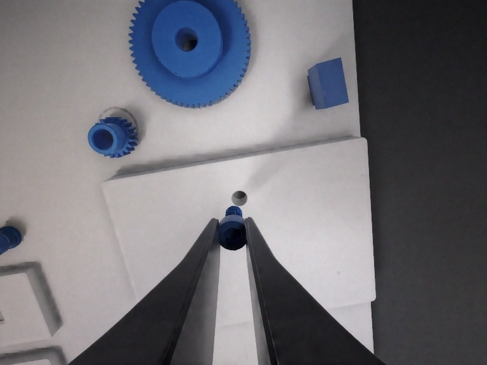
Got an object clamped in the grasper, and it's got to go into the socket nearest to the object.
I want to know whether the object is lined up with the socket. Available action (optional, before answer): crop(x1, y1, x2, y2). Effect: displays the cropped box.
crop(180, 140, 280, 240)
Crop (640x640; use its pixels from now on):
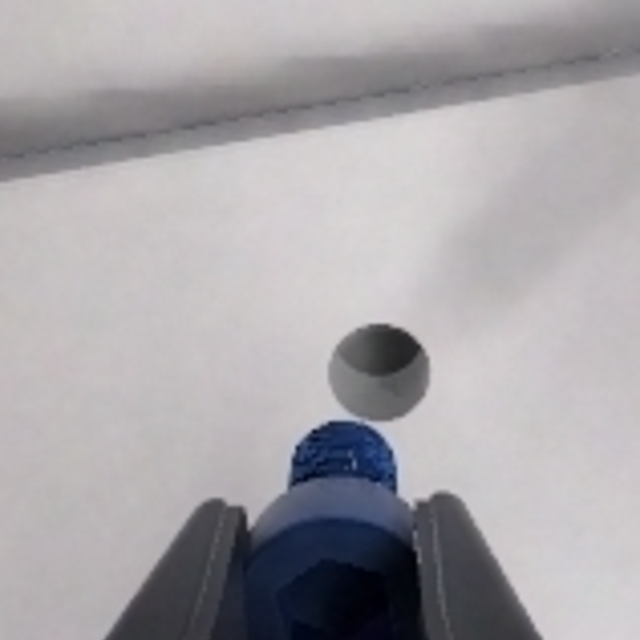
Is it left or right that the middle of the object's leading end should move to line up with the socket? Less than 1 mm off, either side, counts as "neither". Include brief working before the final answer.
Leading end at x=343, y=467, socket at x=379, y=373
Gap along the axis ≈ 19.3 mm
Pushed straight in, it lands at x=345, y=393
Its miss has a component of 33.6 px left
Scale that way ≈ 11.16 px/mm
Offset = 33.6 / 11.16 = 3.0 mm
Answer: Right
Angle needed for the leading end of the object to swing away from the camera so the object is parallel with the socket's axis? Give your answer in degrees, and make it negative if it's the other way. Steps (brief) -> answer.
If it were straight, the object would be seen about 20° from end-on
It's seen about 19° from end-on
Its tail end leans 20 - 19 = 1° toward the camera, so its leading end points away from the camera
Answer: -1
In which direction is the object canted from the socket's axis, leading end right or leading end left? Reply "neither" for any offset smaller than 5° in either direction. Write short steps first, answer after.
Leading end at x=343, y=467
20 mm back along its center line: x=336, y=565
If it were straight, that would be at x=339, y=570
The difference has a component of 3.0 px left
At about 14.87 px/mm, that's 3.0 / 14.87 = 0.2 mm
Its tail end leans asin(0.2 / 20) = 1° that way, so its leading end points right
Answer: neither
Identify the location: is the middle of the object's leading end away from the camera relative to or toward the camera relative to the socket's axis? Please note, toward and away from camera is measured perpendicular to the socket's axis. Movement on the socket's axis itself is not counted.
Away
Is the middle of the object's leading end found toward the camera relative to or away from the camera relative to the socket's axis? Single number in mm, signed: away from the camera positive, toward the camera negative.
1.9
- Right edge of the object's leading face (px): x=396, y=467
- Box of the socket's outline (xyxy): [329, 325, 429, 421]
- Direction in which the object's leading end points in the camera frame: [-0.01, -0.22, 0.98]
